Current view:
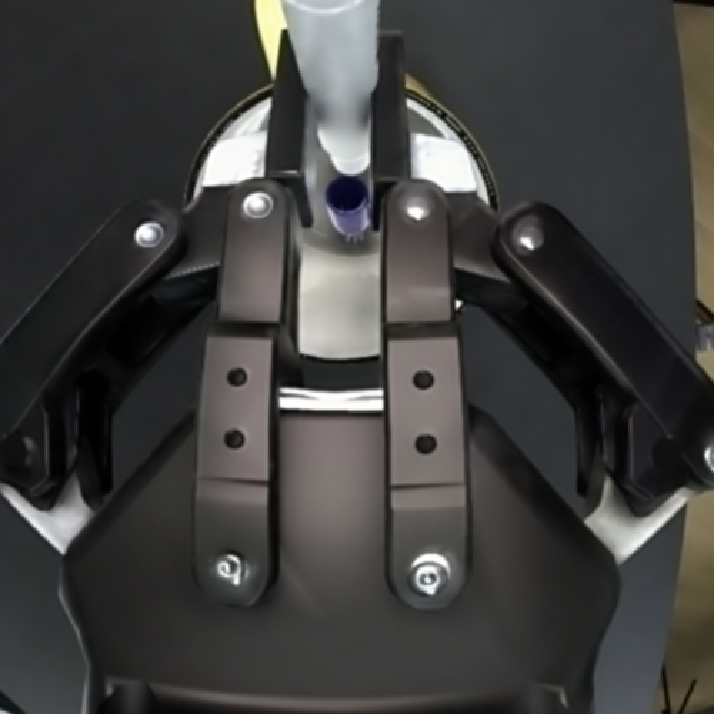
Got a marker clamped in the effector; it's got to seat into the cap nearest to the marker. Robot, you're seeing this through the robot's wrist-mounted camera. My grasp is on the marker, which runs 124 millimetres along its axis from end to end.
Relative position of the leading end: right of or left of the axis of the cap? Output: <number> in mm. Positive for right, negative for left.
+3.6

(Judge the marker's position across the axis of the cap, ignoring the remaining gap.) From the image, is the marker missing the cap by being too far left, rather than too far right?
No

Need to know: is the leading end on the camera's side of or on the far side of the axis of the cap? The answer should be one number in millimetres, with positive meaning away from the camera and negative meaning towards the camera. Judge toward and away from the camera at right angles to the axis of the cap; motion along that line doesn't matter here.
-2.0

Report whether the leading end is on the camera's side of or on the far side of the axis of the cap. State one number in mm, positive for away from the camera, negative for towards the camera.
-2.0

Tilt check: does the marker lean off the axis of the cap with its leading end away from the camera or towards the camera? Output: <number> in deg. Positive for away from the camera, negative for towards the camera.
+11
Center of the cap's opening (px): (346,195)
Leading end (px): (351,156)
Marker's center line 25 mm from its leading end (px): (348,136)
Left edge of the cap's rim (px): (328,198)
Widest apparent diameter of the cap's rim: 36 px
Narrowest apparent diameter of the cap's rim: 33 px
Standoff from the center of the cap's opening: 38.3 mm
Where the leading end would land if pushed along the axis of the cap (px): (357,198)
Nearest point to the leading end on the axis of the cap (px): (338,152)
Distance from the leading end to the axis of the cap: 4.1 mm
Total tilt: 11 degrees
